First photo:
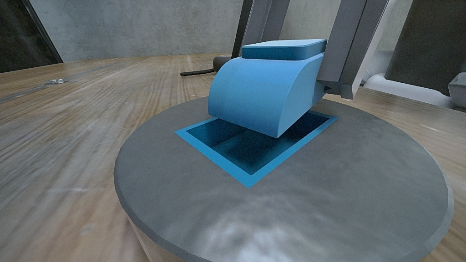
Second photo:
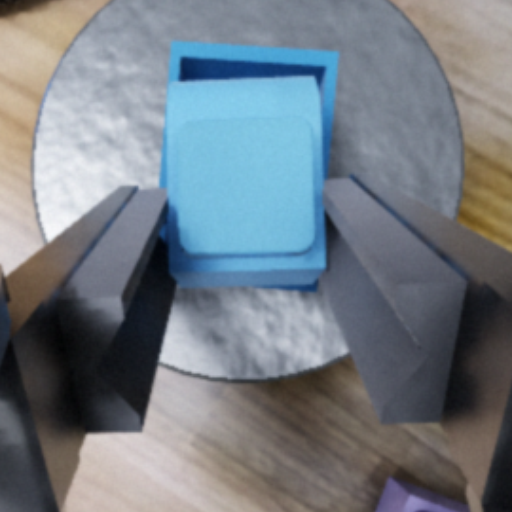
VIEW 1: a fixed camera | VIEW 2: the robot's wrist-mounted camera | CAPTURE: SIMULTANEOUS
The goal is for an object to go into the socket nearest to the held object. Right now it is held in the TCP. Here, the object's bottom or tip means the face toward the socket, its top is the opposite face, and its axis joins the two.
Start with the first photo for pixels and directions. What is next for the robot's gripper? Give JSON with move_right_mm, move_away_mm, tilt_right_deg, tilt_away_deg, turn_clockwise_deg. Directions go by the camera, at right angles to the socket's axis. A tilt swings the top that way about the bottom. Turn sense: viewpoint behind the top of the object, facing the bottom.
{"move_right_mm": -4.1, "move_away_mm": -6.6, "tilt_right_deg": 2, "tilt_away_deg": 3, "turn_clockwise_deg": 6}

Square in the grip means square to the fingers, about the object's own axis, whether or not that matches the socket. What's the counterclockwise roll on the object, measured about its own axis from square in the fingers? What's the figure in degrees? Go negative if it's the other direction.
-1

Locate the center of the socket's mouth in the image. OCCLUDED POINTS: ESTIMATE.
x=260, y=124

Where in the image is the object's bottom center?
x=271, y=103

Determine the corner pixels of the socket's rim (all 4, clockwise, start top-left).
x=185, y=130, x=264, y=101, x=329, y=118, x=251, y=175

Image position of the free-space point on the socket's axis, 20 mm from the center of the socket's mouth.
x=263, y=77

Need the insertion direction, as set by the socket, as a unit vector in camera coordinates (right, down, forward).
[0.03, 0.88, 0.47]

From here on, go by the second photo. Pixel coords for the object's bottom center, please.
x=243, y=188

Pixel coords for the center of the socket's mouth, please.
x=243, y=166

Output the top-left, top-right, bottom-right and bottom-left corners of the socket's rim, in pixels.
x=180, y=56, x=326, y=66, x=307, y=276, x=162, y=264

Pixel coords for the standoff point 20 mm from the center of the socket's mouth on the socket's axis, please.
x=244, y=134

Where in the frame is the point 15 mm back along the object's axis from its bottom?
x=244, y=162

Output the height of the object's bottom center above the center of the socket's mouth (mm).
7

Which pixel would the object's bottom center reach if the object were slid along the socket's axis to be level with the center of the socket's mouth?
x=243, y=196

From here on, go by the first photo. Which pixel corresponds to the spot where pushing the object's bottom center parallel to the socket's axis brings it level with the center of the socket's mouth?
x=270, y=118
